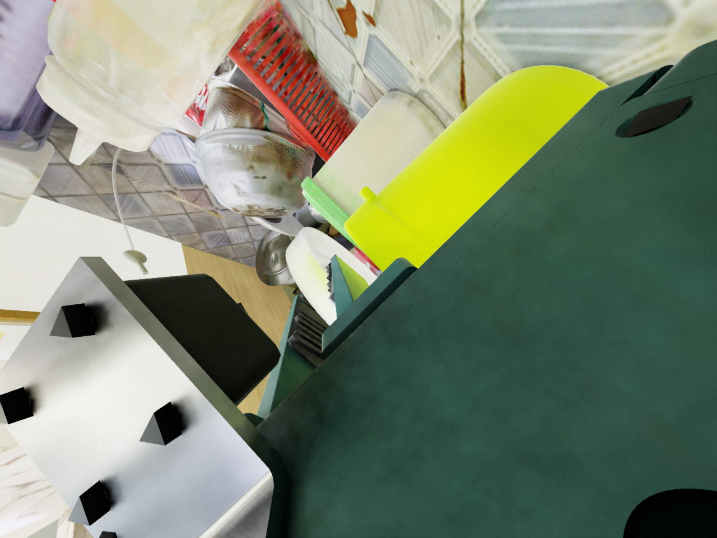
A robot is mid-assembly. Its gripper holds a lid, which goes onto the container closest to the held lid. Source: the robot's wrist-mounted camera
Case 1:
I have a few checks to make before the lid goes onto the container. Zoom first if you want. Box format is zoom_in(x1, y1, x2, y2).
zoom_in(240, 110, 570, 440)
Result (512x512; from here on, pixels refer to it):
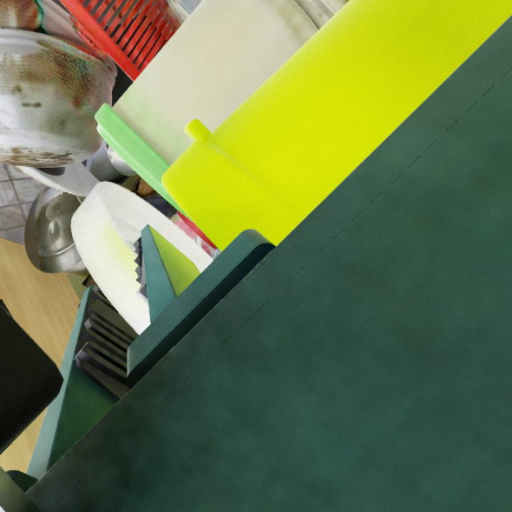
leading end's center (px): (199, 269)
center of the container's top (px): (250, 263)
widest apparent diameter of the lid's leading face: 275 px
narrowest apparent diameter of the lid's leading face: 53 px
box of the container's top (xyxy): [160, 179, 347, 362]
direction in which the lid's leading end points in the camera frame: [0.69, -0.71, -0.17]
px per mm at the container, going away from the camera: 0.2
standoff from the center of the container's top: 19 mm
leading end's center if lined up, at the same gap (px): (223, 290)
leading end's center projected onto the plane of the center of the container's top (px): (226, 242)
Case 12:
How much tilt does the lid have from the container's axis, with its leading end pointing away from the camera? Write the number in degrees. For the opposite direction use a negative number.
0
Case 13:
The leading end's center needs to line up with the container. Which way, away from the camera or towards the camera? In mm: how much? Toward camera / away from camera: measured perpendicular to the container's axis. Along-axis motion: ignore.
Hard to tell from this view: probably between 5 mm towards and 22 mm away. I'd look again from closer, or from another side.
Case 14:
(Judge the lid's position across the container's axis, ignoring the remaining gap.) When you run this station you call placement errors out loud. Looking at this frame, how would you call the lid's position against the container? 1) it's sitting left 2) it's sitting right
1
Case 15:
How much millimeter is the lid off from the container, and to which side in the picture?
16 mm to the left
